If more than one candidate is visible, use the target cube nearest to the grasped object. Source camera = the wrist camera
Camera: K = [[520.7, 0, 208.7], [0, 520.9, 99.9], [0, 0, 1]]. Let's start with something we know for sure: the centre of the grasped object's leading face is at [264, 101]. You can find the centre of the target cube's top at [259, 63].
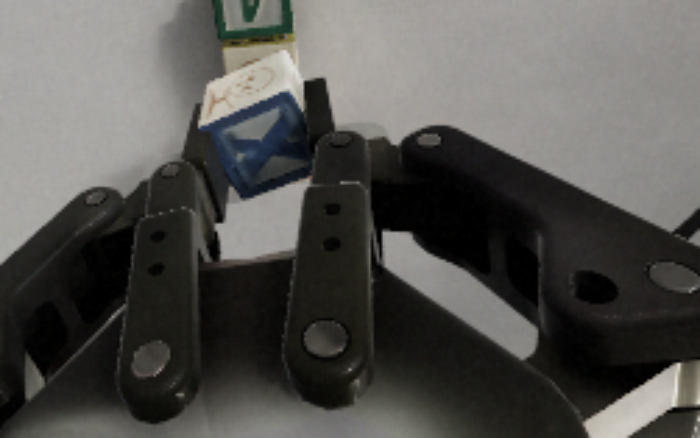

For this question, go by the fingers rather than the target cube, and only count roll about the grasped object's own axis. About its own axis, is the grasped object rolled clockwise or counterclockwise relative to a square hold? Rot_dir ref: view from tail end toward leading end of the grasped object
Counterclockwise
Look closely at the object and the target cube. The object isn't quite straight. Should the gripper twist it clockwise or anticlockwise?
clockwise
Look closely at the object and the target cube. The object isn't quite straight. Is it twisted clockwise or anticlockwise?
anticlockwise
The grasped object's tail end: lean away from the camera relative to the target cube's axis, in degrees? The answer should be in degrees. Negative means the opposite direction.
1
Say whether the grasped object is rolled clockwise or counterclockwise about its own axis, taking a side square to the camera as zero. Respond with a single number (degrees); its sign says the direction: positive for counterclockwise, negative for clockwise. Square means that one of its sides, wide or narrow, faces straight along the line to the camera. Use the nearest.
27
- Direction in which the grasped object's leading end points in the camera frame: [0.10, -0.46, 0.88]
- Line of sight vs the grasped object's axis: 27°
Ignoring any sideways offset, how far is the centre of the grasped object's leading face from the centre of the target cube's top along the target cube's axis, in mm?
Unclear from this far: probably 22 to 44 mm. A closer look would settle it.
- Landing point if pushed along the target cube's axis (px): [265, 63]
